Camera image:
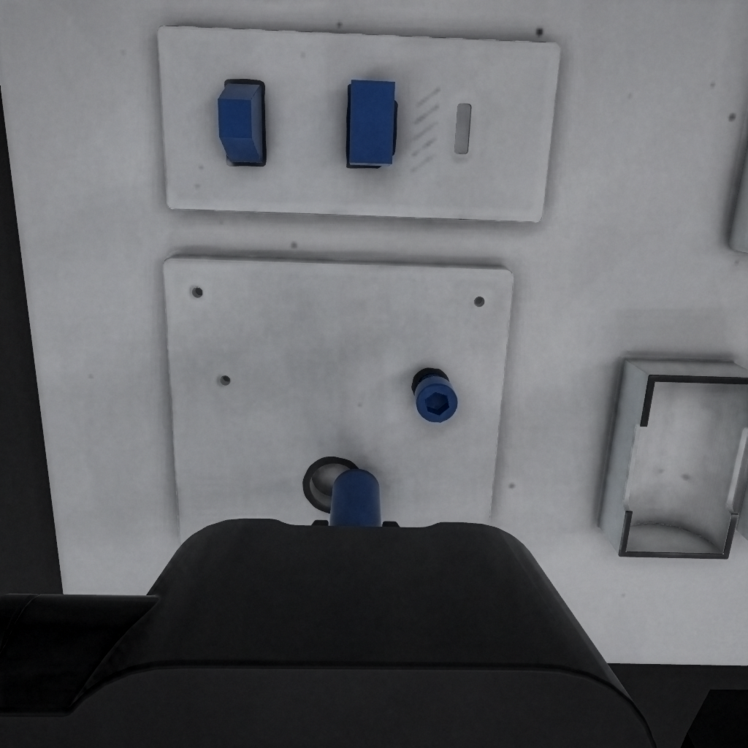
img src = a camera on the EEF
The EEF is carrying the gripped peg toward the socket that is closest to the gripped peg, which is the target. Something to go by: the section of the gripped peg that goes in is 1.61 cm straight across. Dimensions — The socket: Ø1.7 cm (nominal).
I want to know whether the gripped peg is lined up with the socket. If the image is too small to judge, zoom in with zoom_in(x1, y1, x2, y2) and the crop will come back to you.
zoom_in(270, 420, 450, 600)
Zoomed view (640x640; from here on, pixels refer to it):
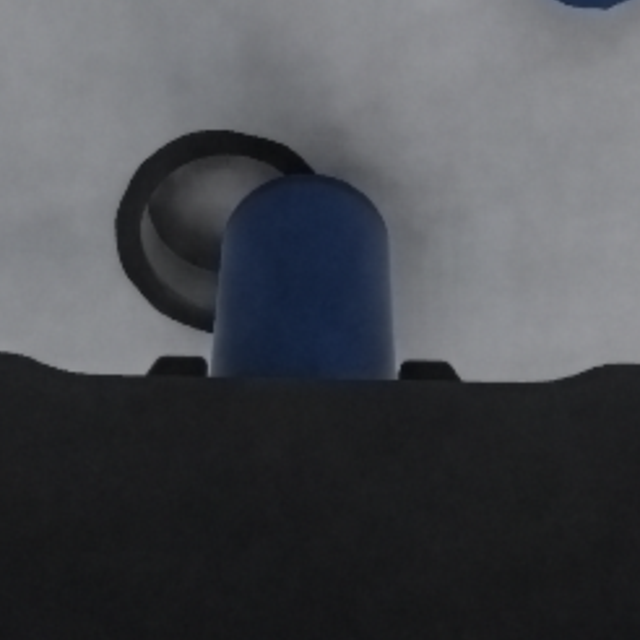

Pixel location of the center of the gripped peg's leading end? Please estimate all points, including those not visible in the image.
(306, 246)

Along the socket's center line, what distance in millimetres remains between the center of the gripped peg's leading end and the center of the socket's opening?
5.3 mm

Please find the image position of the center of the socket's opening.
(227, 234)

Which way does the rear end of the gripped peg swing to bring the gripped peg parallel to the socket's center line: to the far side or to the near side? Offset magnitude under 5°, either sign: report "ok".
ok

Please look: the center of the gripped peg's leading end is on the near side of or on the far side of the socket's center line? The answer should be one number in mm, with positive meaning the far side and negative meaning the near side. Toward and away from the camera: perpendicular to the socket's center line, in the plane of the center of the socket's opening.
-1.9

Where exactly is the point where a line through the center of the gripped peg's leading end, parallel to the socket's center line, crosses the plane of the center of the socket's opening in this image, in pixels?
(306, 221)

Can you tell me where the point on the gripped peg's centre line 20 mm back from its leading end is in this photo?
(303, 355)

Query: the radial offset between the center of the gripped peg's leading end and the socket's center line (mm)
7.9 mm
